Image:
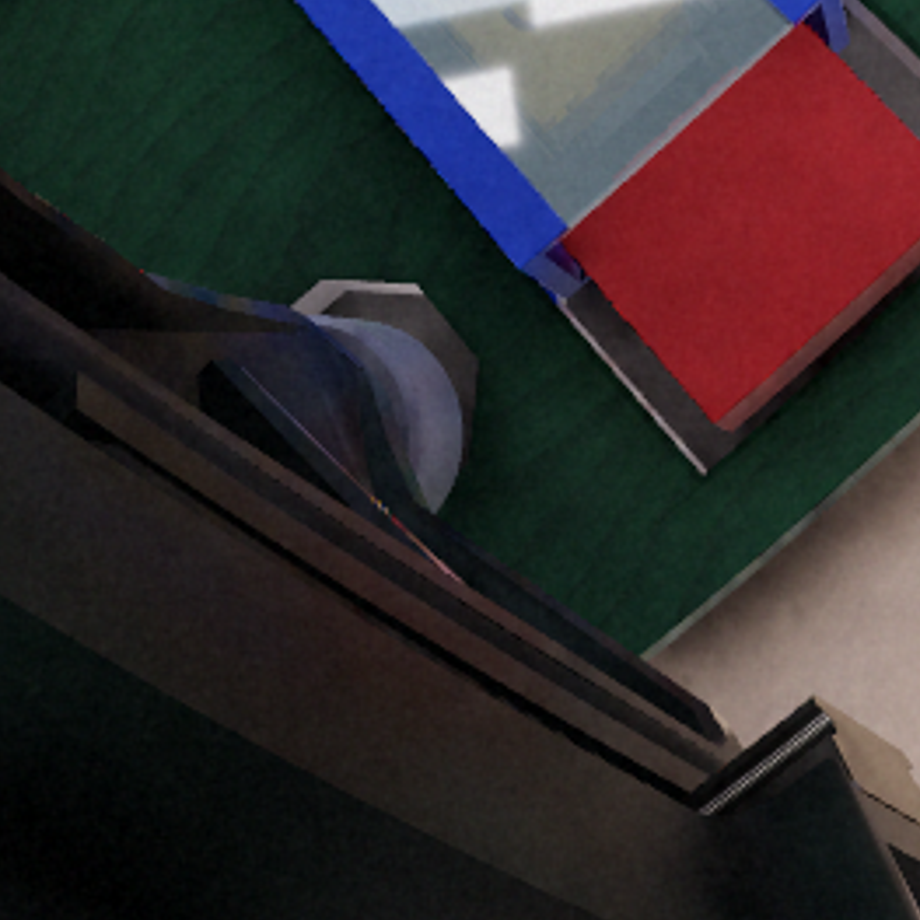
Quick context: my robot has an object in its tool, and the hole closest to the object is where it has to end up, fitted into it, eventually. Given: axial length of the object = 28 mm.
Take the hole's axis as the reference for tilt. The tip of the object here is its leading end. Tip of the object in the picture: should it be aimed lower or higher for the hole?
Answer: lower

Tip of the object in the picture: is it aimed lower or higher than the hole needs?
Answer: higher

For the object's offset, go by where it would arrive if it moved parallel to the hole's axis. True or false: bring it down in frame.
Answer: False

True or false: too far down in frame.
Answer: True

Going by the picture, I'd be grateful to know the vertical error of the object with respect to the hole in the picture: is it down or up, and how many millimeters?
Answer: Down, 3.4 mm

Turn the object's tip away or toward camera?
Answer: away

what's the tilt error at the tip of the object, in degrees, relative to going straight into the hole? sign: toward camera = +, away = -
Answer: +5°

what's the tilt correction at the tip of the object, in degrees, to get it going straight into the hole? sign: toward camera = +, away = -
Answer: -5°

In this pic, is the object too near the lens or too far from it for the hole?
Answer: Too near

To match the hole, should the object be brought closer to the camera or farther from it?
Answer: Farther

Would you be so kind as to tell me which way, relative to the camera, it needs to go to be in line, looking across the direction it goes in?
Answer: Away from the camera
